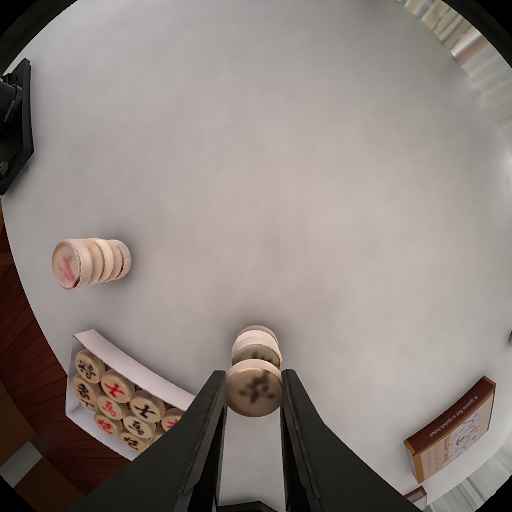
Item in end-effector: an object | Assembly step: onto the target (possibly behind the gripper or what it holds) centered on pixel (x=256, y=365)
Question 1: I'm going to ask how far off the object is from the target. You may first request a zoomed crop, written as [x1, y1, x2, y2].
[200, 310, 310, 420]
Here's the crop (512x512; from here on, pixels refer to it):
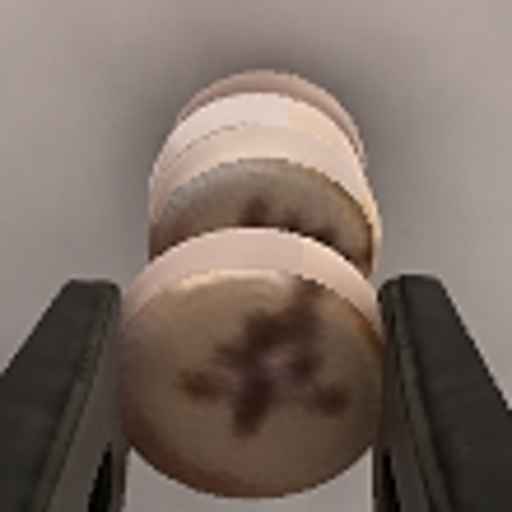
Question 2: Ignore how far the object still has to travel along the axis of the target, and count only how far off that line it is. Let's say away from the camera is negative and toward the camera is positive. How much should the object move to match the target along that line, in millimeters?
-1.5 mm
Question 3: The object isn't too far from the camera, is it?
No, it isn't.
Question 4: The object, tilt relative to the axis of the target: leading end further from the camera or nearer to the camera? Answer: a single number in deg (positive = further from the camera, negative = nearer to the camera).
+8
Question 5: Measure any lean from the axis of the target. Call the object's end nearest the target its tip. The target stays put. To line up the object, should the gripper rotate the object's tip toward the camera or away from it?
Rotate the tip 8° toward the camera.
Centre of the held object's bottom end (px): (251, 343)
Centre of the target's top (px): (262, 257)
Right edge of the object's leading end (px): (387, 346)
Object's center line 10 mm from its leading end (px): (249, 394)
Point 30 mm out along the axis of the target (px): (255, 427)
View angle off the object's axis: 28 degrees
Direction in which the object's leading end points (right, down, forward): [0.01, 0.06, 1.00]
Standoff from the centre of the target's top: 18.9 mm
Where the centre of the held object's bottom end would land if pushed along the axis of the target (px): (256, 246)
